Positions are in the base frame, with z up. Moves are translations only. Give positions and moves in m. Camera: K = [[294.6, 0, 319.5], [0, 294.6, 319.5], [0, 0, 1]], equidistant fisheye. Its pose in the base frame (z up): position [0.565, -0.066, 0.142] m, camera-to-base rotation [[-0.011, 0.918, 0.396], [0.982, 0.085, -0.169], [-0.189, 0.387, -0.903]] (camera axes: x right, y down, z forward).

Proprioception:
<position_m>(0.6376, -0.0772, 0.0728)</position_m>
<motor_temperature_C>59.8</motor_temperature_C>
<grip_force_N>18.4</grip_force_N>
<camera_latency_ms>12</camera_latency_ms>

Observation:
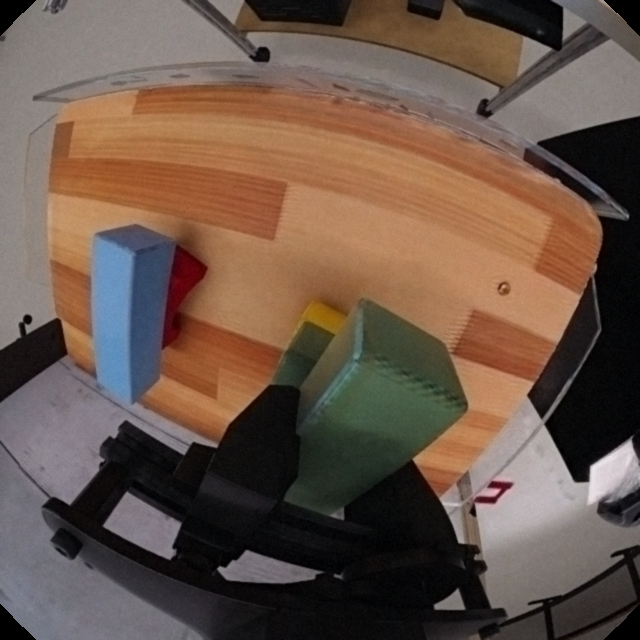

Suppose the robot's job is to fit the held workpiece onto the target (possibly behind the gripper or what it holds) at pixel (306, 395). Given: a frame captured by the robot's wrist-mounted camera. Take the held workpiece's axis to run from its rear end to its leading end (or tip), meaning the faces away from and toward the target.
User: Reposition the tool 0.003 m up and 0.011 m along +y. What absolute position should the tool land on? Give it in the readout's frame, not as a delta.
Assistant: (0.6376, -0.0662, 0.0758)
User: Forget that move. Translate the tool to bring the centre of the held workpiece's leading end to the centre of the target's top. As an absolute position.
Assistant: (0.6372, -0.0883, 0.0649)
